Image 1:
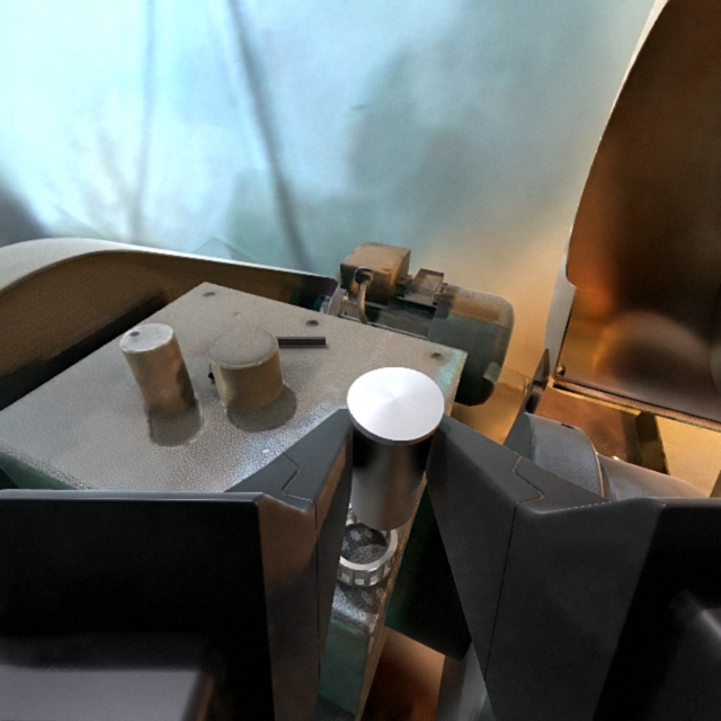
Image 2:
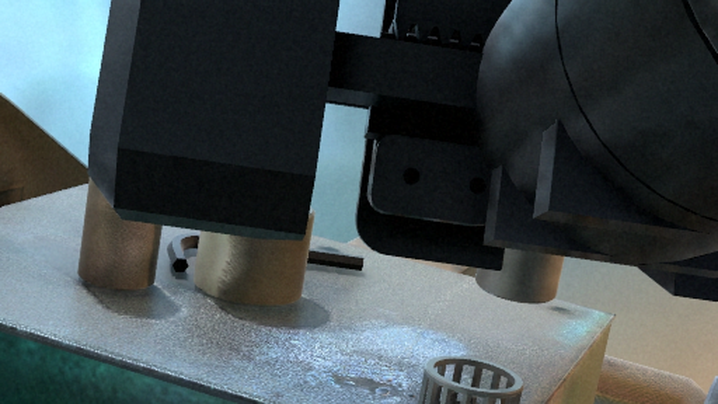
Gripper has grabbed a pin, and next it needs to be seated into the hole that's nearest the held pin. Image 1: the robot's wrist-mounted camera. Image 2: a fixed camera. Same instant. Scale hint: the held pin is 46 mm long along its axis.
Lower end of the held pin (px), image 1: (382, 499)
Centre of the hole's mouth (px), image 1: (361, 533)
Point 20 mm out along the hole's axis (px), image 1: (363, 501)
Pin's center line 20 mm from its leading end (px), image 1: (387, 462)
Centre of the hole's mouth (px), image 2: (474, 373)
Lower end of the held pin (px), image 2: (515, 289)
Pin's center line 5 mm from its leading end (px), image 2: (519, 269)
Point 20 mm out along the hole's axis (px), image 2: (489, 296)
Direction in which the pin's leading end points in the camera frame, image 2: [-0.16, 0.95, 0.28]
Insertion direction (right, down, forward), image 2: [-0.17, 0.96, 0.22]
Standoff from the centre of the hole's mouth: 2.31 cm
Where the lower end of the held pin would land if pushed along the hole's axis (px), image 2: (497, 378)
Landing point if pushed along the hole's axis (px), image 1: (377, 535)
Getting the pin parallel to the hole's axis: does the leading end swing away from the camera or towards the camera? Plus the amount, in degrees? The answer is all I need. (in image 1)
3 degrees towards
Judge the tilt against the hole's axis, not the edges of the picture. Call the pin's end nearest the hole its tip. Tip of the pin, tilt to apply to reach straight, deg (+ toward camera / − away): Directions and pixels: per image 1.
3°
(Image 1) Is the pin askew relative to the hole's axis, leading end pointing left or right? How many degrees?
0 degrees
